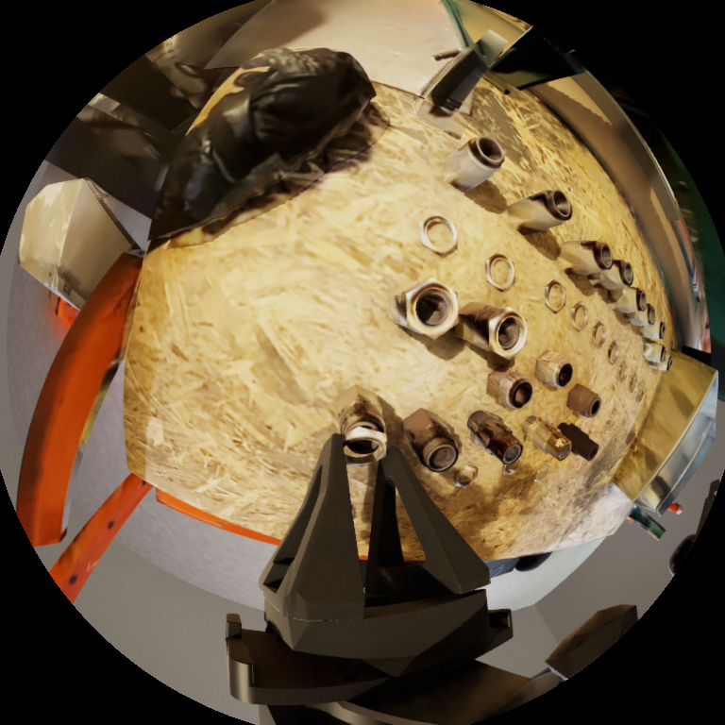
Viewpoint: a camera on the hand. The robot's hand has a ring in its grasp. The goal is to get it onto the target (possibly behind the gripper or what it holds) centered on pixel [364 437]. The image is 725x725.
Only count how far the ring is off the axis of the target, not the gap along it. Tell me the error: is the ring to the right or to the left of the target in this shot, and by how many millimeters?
To the left, 3.2 millimeters
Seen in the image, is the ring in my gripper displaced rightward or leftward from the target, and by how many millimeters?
Leftward, 3.2 mm
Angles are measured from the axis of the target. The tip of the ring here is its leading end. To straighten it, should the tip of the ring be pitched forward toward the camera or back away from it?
The tip should be pitched back away from the camera.
